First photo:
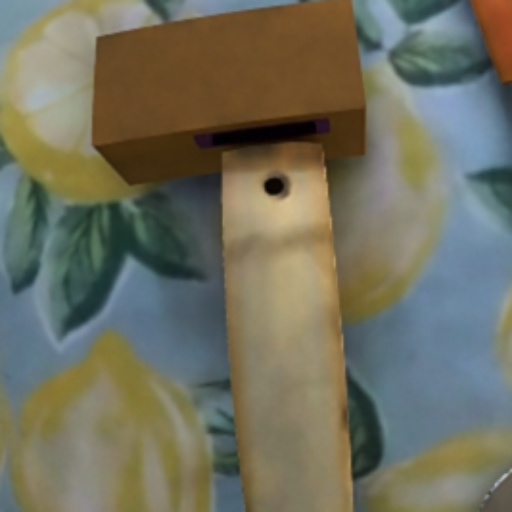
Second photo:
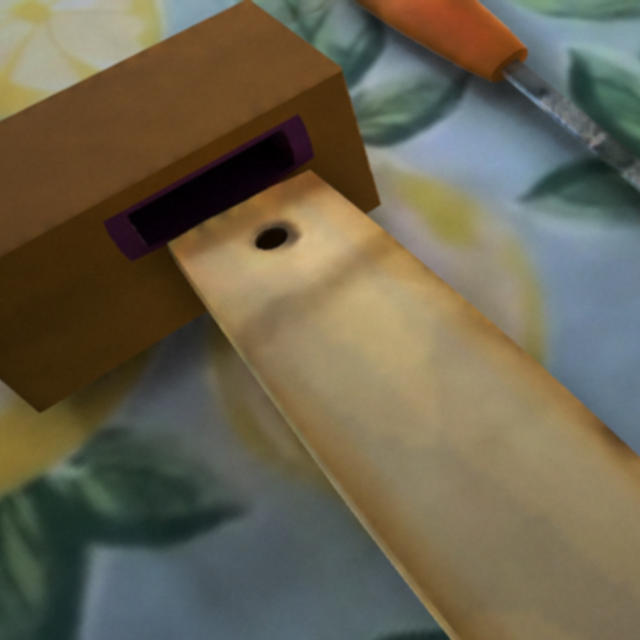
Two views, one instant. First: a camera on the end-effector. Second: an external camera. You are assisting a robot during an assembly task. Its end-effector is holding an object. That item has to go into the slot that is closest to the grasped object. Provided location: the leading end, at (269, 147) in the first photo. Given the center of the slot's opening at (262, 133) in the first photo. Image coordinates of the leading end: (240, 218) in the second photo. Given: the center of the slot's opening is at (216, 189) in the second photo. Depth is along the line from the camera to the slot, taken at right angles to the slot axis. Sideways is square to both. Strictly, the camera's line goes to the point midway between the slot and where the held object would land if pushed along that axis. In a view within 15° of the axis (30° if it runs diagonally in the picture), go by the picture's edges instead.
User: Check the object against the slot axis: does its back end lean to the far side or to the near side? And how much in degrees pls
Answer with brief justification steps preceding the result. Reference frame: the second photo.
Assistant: If it were straight, the object would be seen about 39° from end-on
It's seen about 35° from end-on
Its back end leans 39 - 35 = 4° to the near side, so its leading end points to the far side
So: Near side, 4°

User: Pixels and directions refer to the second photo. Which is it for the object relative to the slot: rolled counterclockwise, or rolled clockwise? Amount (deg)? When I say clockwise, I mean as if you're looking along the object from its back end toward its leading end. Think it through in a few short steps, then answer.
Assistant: Across its leading end, its midline runs from (171, 254) to (305, 183)
Matched to the slot, that would run from (173, 258) to (304, 180)
So it's rolled about 3° clockwise
So: Clockwise, 3°

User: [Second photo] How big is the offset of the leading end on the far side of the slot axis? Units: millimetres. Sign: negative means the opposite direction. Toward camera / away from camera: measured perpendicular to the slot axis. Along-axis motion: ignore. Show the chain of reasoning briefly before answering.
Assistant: The second photo: leading end at (240, 218), slot at (216, 189)
The first photo: leading end at (269, 147), slot at (262, 133)
Let g be the gap along the axis, d the offset away from the second photo's camera, and s the offset to the right in the second photo
s ≈ -0.2 mm
In the second photo it looks 5.8 mm out along the axis: 0.59 g + 0.81 d = 5.8
In the first photo it looks 3.8 mm out along the axis: 0.9 g + 0.42 d - 0.14 s = 3.8
Solving: g = 1.3 mm, d = 6.2 mm
So: +6.2
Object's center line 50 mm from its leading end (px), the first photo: (284, 333)
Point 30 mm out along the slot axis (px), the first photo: (270, 245)
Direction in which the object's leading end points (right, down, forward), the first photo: [-0.10, -0.97, 0.22]
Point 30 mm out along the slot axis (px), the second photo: (309, 294)
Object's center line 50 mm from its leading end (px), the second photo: (410, 396)
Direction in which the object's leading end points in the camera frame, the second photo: [-0.58, -0.54, 0.61]
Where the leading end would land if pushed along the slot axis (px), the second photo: (237, 214)
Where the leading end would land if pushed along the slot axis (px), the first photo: (269, 143)
